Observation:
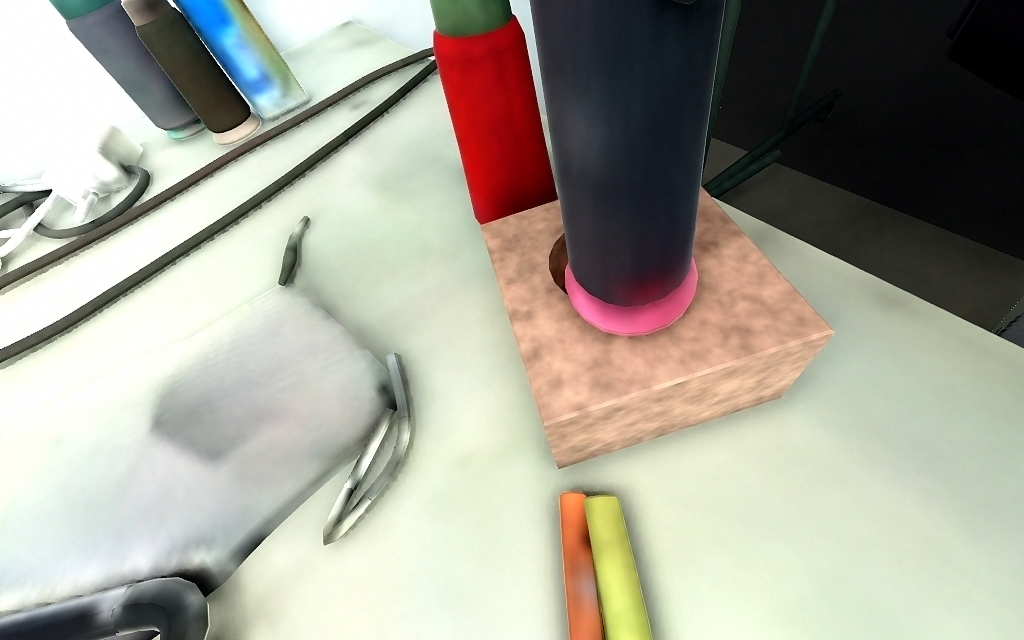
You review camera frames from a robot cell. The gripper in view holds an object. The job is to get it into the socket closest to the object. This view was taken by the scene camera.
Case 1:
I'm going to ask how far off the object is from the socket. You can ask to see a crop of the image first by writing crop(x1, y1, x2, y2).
crop(340, 30, 940, 630)
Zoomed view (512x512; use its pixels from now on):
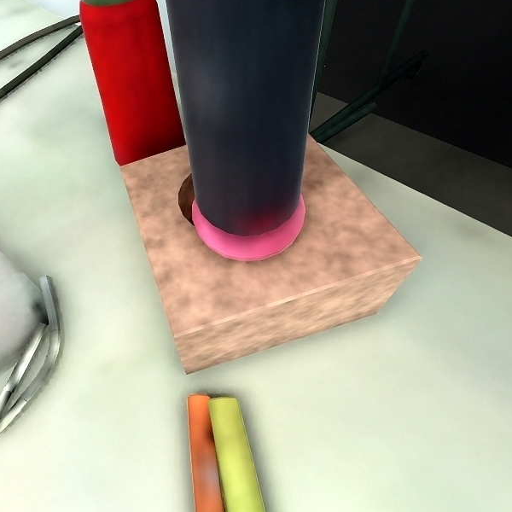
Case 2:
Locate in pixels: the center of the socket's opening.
(227, 194)
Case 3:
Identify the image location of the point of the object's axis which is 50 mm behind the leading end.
(248, 104)
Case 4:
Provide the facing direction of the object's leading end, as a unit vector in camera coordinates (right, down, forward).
[0.23, 0.47, 0.85]
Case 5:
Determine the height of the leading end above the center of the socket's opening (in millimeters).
3.9 mm
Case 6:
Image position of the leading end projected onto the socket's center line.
(227, 188)
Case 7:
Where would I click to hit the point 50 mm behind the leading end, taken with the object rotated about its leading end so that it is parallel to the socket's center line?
(254, 90)
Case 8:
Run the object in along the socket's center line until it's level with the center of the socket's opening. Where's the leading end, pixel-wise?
(245, 220)
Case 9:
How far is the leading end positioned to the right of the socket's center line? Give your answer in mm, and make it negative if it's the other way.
7.3
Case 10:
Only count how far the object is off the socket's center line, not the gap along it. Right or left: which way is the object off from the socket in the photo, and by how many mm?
Right, 7.3 mm
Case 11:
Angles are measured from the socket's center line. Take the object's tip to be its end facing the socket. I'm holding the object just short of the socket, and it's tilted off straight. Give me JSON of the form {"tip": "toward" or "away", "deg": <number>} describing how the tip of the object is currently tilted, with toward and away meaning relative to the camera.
{"tip": "away", "deg": 6}
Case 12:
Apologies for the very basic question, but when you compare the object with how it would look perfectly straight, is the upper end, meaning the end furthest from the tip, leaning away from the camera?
No
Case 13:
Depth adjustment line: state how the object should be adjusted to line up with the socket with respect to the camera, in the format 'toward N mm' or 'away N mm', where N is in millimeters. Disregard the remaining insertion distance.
away 13.3 mm
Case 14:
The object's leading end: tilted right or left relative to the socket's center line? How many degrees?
right, 2 degrees
